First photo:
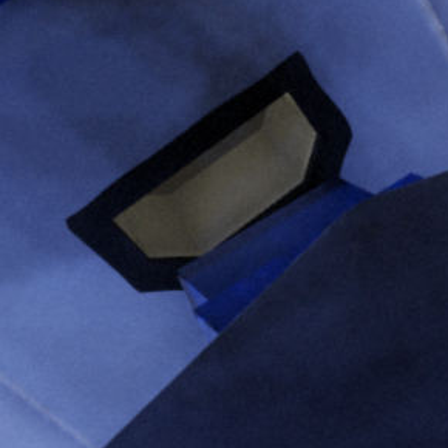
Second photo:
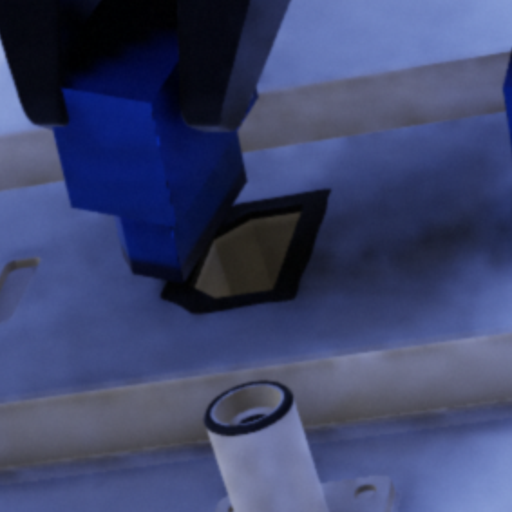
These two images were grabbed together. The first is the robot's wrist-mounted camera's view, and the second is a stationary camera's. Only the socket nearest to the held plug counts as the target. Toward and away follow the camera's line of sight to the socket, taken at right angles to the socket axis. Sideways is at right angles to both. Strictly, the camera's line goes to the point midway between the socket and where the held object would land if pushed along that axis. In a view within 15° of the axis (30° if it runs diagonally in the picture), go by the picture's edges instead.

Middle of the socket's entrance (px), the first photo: (226, 189)
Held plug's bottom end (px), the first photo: (274, 257)
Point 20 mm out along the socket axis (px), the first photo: (316, 328)
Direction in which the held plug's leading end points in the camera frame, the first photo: [-0.58, -0.18, 0.79]
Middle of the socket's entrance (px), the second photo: (247, 250)
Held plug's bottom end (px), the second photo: (182, 225)
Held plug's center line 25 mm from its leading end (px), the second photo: (143, 41)
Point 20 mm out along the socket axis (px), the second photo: (195, 85)
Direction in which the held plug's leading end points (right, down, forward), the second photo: [0.09, 0.73, 0.68]
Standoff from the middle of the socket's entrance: 4.0 mm
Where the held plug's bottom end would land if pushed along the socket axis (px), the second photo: (192, 257)
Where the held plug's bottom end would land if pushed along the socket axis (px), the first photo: (258, 233)

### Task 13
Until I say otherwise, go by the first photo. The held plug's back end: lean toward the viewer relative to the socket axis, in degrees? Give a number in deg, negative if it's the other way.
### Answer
11

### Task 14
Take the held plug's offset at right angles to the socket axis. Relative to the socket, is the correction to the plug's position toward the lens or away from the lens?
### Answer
Toward the lens

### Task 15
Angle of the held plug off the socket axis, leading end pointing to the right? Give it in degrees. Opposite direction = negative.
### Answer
-12

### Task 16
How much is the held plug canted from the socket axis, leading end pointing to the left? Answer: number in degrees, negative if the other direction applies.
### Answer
12
